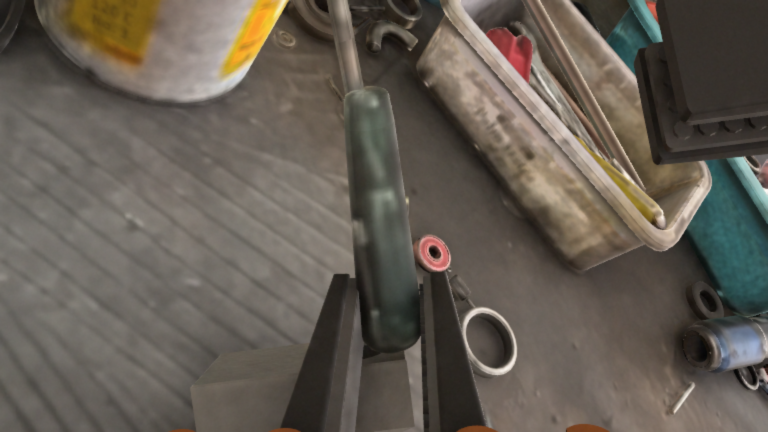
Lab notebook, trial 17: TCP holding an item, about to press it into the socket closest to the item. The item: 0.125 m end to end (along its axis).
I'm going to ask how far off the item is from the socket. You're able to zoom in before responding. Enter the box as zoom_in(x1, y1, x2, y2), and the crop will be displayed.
zoom_in(200, 90, 540, 430)
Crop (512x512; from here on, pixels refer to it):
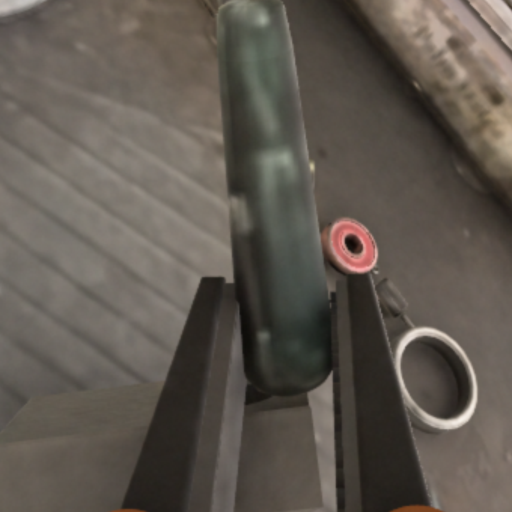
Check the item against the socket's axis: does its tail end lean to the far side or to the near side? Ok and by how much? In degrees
20° to the near side
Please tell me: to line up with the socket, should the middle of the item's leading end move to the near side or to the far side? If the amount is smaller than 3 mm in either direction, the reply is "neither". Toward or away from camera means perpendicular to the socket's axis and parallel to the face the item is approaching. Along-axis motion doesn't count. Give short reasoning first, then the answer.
Leading end at (292, 390), socket at (219, 398)
Gap along the axis ≈ 1.7 mm
Pushed straight in, it lands at (293, 399)
Its miss has a component of 11.2 px to the near side
Scale that way ≈ 1.38 px/mm
Offset = 11.2 / 1.38 = 8.1 mm
Answer: far side
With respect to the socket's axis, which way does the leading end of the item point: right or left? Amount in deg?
1° right
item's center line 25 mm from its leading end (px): (276, 273)
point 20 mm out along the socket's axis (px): (206, 297)
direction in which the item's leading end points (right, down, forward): [0.12, 0.91, 0.40]
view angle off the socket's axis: 75°
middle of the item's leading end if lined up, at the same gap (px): (218, 389)
